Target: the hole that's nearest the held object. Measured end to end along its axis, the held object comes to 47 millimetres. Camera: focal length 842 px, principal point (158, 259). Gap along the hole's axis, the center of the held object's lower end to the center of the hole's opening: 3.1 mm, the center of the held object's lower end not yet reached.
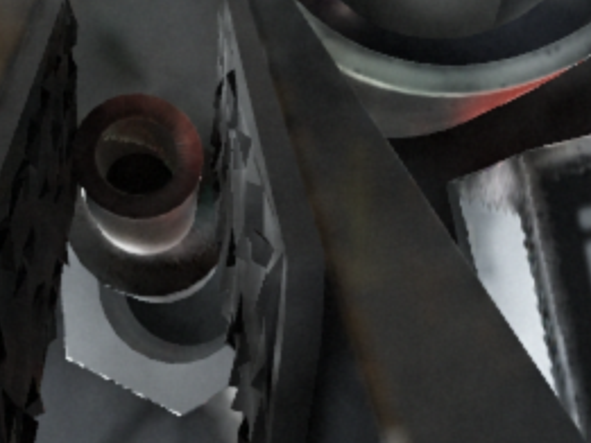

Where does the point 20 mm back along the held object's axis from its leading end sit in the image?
(151, 212)

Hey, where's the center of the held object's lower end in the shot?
(159, 238)

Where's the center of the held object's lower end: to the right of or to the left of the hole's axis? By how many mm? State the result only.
2.0 mm left

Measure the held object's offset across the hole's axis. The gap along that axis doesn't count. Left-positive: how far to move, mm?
-2.0 mm

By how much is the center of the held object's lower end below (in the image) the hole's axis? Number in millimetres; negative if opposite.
-7.3

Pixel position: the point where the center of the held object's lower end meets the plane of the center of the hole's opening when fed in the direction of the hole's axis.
(160, 239)

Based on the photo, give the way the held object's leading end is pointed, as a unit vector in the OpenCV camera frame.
[0.05, 0.14, 0.99]

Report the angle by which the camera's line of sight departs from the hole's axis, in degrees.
4.8

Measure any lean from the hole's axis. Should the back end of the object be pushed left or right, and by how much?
Left, 2.7°

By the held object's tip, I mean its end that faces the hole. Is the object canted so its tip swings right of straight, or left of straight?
Left

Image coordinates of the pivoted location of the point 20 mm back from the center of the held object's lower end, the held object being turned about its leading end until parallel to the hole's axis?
(144, 234)

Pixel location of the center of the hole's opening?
(173, 286)

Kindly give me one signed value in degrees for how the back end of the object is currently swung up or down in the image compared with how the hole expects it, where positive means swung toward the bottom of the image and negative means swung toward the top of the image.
-8.0°

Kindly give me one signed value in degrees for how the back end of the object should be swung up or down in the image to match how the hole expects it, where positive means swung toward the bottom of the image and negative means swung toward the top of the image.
+8.0°
